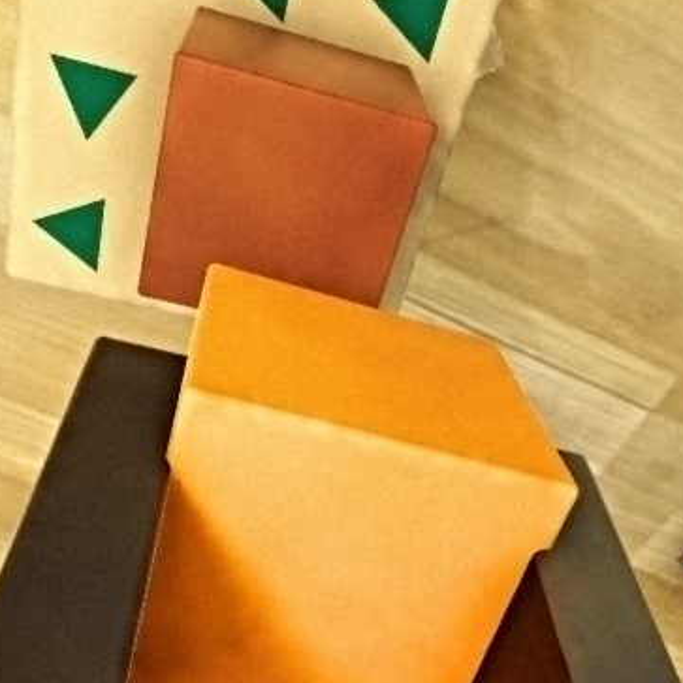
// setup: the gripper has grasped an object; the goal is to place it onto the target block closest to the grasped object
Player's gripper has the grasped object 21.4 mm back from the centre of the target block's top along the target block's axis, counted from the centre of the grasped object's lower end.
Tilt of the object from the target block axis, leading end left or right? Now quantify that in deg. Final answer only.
left, 1°

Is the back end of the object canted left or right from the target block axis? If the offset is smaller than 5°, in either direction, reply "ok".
ok

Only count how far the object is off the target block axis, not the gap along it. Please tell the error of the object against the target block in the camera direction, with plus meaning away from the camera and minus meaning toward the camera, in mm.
+12 mm

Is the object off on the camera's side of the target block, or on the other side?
the other side

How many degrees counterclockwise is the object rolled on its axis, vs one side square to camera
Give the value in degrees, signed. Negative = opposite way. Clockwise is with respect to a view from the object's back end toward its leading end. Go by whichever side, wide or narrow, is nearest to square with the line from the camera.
-21

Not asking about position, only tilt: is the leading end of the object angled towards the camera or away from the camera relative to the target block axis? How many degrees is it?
away, 6°

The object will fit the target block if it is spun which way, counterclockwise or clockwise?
counterclockwise

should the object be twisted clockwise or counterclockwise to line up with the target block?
counterclockwise

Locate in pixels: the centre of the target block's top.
(279,215)

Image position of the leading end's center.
(314,432)

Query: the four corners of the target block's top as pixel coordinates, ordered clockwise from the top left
(173,48), (441,124), (366,350), (134,297)

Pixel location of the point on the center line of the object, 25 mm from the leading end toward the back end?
(328,601)

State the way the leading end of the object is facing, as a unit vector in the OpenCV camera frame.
[-0.04, -0.52, 0.85]

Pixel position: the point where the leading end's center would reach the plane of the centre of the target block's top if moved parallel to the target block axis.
(310,326)

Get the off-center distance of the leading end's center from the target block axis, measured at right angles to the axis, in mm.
13 mm
